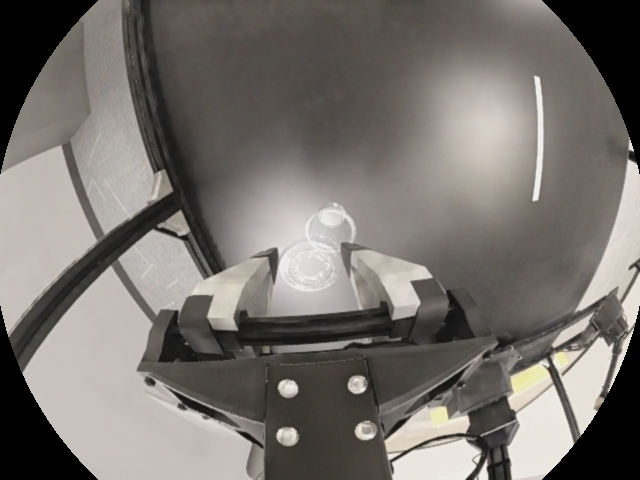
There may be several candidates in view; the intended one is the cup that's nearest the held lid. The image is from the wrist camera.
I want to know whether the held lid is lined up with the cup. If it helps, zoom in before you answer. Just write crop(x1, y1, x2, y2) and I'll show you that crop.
crop(270, 160, 390, 280)
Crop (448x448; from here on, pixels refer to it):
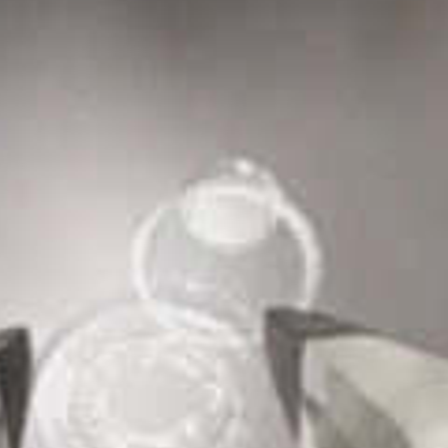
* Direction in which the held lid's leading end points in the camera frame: [-0.08, -0.50, 0.86]
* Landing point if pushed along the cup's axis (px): (170, 284)
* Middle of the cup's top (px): (225, 270)
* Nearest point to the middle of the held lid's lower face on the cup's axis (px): (215, 368)

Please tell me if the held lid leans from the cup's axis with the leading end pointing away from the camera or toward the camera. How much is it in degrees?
2° away

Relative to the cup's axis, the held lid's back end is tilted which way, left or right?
Right

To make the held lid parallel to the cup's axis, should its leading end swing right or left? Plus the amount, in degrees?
9° right
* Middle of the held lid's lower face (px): (150, 383)

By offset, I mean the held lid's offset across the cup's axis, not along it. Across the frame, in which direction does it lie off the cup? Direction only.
left

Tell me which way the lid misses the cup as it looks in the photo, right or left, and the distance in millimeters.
Left, 11.8 millimeters
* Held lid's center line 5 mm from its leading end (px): (151, 399)
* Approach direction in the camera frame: [0.09, -0.51, 0.86]

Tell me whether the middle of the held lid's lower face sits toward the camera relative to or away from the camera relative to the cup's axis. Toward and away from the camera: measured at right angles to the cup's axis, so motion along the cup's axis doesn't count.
Away

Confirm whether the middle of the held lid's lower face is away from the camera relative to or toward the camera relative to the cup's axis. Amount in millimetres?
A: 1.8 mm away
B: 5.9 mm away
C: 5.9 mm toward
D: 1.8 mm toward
B

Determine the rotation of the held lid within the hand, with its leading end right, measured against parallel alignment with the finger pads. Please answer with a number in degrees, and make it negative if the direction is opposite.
0
